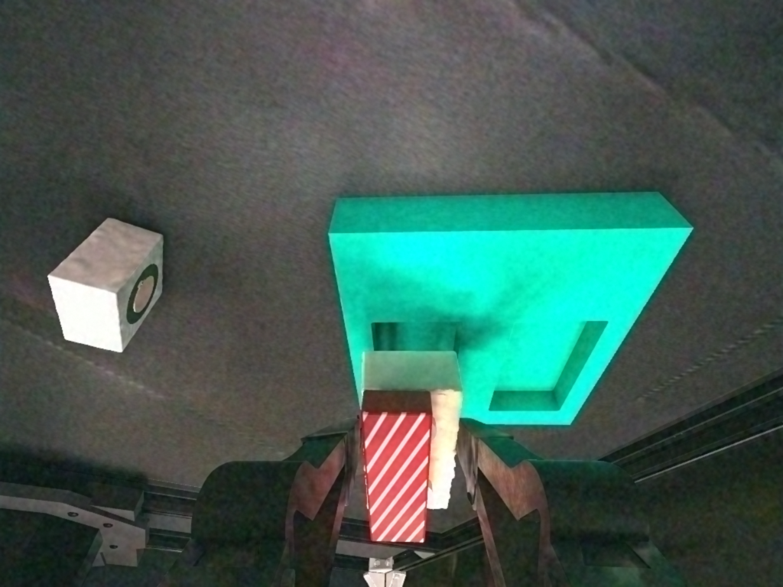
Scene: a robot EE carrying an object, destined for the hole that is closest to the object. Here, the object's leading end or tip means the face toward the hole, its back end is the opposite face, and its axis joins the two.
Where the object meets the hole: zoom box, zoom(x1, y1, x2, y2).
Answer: zoom(240, 230, 520, 510)
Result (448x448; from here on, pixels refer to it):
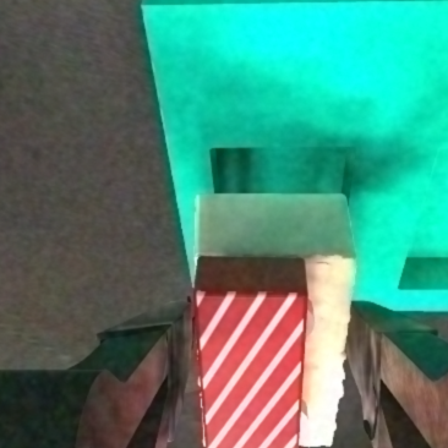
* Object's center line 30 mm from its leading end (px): (269, 397)
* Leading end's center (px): (268, 293)
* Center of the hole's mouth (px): (281, 228)

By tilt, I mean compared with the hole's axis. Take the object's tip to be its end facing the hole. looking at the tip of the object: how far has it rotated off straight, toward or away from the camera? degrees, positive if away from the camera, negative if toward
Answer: +13°

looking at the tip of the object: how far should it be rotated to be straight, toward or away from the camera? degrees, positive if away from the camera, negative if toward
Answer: -13°
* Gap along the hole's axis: 23 mm

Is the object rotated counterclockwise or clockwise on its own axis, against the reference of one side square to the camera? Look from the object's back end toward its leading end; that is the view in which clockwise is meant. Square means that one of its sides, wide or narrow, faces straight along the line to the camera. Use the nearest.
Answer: Clockwise

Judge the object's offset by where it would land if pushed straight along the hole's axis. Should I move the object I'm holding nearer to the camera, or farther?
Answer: I should move it farther.

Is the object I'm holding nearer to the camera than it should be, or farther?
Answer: It's nearer than it should be.
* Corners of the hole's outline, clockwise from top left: (209, 147), (357, 146), (335, 289), (224, 289)
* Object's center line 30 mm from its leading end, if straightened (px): (269, 412)

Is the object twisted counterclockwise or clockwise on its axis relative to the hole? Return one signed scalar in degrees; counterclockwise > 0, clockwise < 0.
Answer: -2

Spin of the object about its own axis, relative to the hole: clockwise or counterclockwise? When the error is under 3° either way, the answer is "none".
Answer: none
